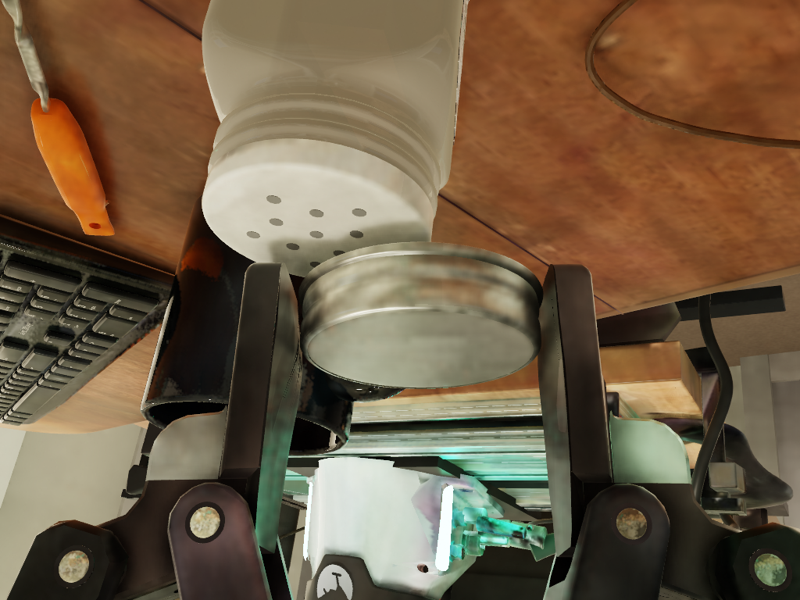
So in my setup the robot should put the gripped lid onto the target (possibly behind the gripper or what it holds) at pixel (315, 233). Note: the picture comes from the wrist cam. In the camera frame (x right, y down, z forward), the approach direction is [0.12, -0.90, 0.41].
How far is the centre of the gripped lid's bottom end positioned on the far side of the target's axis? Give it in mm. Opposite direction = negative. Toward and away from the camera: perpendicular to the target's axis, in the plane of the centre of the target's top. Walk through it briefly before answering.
Leading end at [420, 297], target at [315, 233]
Gap along the axis ≈ 3.1 mm
Pushed straight on, it lands at [422, 282]
Its miss has a component of 32.4 px to the far side
Scale that way ≈ 2.56 px/mm
Offset = 32.4 / 2.56 = 12.7 mm
So: 12.7
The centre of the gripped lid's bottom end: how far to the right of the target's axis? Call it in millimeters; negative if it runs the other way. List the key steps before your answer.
Leading end at [420, 297], target at [315, 233]
Gap along the axis ≈ 3.1 mm
Pushed straight on, it lands at [422, 282]
Its miss has a component of 112.0 px right
Scale that way ≈ 5.64 px/mm
Offset = 112.0 / 5.64 = 19.9 mm
So: 19.9
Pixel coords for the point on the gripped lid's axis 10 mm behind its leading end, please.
[420, 348]
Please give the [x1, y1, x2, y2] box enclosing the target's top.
[200, 165, 430, 284]
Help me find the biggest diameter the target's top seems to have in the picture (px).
232
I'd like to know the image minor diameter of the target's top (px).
110
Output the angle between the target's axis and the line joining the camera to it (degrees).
62
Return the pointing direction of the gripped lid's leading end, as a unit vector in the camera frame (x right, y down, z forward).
[0.01, -0.91, 0.40]
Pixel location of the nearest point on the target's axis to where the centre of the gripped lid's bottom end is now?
[312, 249]
